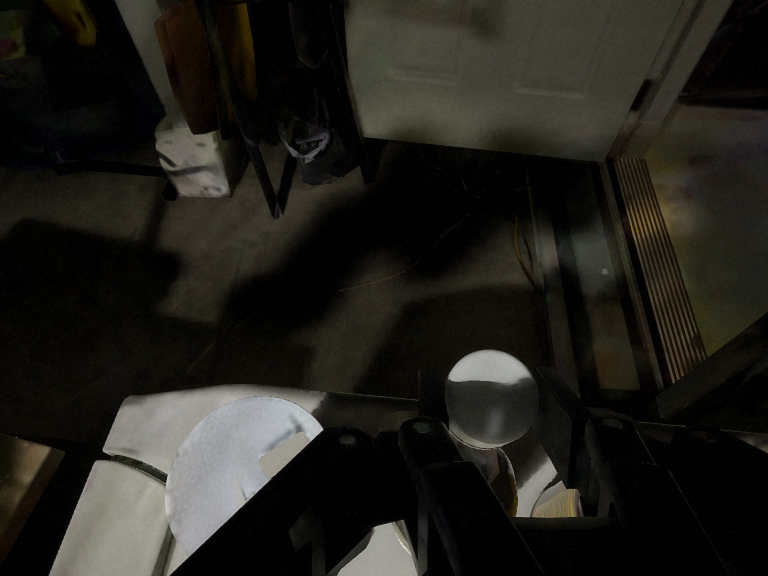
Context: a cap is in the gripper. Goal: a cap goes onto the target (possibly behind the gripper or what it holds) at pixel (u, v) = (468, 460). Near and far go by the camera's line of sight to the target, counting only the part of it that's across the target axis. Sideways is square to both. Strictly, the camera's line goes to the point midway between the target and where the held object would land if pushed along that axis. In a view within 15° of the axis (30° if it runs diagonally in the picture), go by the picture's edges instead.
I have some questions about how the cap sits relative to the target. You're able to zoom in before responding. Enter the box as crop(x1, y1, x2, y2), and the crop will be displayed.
crop(370, 280, 620, 530)
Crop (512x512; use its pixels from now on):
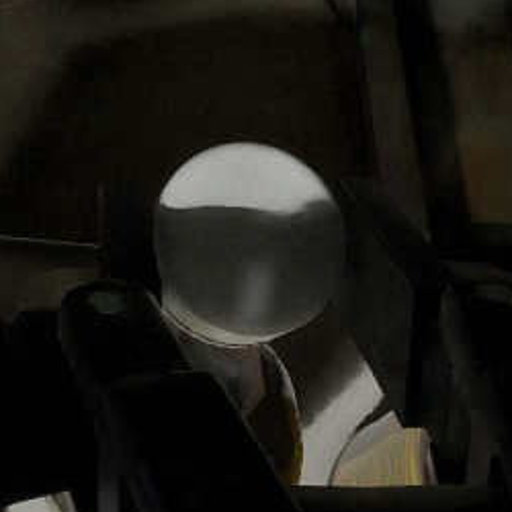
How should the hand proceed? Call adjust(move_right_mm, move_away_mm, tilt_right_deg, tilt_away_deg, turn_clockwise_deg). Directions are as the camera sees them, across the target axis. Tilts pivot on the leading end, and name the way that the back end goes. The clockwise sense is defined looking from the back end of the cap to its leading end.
adjust(4.8, -9.1, -6, 10, 0)
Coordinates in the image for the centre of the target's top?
[201, 369]
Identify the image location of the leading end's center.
[230, 253]
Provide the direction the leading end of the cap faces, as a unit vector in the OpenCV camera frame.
[0.01, 0.35, 0.94]
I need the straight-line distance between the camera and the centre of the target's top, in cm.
21.5 cm
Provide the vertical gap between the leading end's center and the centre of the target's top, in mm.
39 mm
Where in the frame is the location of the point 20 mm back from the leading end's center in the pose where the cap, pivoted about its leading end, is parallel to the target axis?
[251, 209]
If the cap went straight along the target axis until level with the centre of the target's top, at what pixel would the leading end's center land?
[200, 317]
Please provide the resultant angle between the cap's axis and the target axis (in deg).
12°
